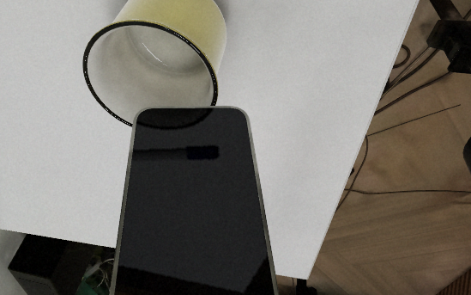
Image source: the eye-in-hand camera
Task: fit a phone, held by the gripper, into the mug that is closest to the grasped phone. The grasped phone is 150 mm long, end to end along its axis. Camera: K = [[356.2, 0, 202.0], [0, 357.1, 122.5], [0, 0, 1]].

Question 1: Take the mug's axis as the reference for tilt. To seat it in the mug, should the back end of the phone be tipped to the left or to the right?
left
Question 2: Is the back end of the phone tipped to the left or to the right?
right
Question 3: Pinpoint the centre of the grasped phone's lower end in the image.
(191, 109)
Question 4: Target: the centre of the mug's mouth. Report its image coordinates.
(148, 85)
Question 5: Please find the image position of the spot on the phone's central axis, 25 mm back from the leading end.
(192, 138)
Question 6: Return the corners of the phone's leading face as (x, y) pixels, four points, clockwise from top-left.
(145, 105), (237, 104), (236, 113), (146, 114)
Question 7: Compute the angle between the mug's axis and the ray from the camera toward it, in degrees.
42°
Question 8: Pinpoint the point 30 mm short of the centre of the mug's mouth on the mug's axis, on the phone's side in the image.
(135, 114)
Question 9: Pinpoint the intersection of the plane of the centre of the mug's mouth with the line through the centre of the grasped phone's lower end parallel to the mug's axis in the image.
(195, 97)
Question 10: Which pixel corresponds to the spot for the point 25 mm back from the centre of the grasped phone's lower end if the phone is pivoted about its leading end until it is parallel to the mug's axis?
(183, 136)
